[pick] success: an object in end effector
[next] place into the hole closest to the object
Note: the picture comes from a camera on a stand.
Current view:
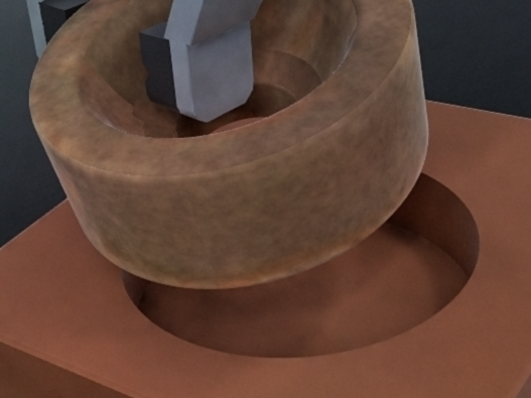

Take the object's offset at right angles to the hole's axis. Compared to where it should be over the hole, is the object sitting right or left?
left
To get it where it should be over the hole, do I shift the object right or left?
right
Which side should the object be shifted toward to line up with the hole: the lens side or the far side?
the lens side
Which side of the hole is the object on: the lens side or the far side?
the far side
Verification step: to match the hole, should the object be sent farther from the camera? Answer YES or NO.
NO
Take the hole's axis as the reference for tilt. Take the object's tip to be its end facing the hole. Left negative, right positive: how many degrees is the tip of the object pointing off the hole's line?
7.0°
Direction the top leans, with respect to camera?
Toward the camera.
